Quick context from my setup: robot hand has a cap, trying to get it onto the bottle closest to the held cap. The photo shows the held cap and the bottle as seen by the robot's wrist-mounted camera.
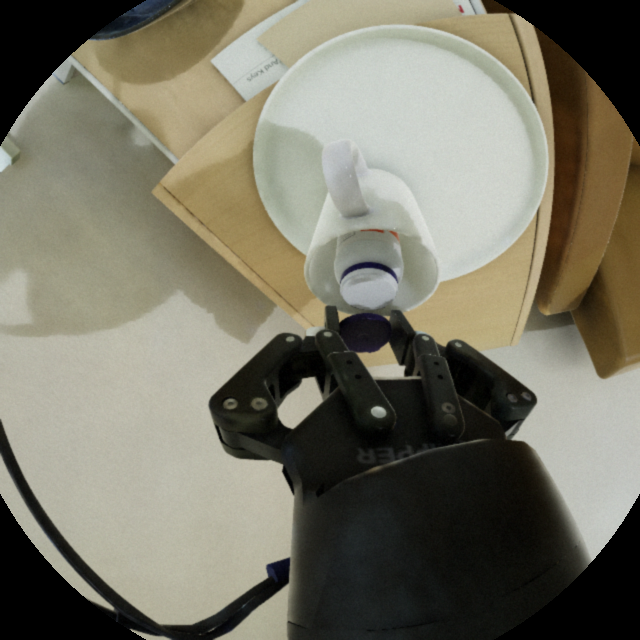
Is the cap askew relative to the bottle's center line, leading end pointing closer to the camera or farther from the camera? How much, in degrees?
Farther, 9°
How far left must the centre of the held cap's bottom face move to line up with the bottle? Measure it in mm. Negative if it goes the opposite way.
-3.3
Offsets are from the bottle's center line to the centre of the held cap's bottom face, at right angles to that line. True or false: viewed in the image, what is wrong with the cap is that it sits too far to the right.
False
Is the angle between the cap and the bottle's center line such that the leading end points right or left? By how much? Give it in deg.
Left, 7°
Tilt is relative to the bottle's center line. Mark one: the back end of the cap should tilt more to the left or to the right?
left
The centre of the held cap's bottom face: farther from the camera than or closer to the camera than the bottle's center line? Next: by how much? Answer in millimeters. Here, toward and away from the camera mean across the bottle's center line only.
Farther, 17.9 mm
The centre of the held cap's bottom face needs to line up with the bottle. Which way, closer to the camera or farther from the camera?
Closer
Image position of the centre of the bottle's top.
[369, 295]
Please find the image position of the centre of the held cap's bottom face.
[363, 332]
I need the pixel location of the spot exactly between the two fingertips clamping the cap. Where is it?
[362, 319]
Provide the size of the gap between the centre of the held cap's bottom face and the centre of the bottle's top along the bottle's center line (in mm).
17.6 mm
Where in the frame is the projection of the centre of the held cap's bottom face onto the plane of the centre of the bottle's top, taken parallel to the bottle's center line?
[364, 310]
